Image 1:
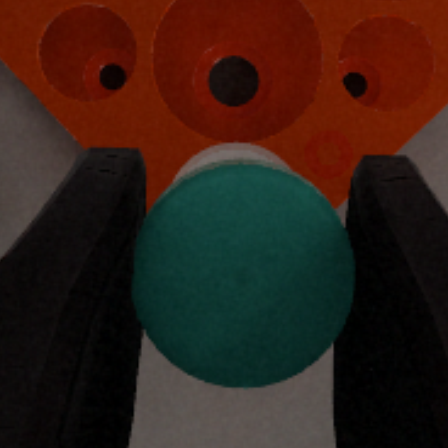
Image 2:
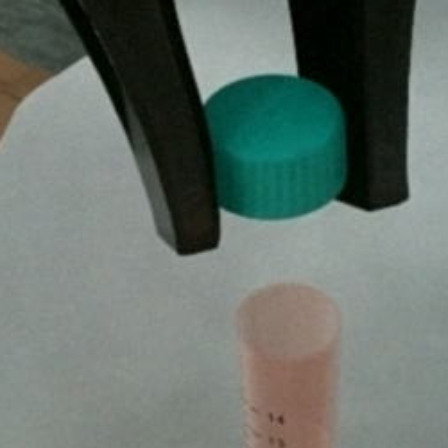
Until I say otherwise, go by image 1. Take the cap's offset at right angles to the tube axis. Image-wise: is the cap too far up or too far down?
Too far down
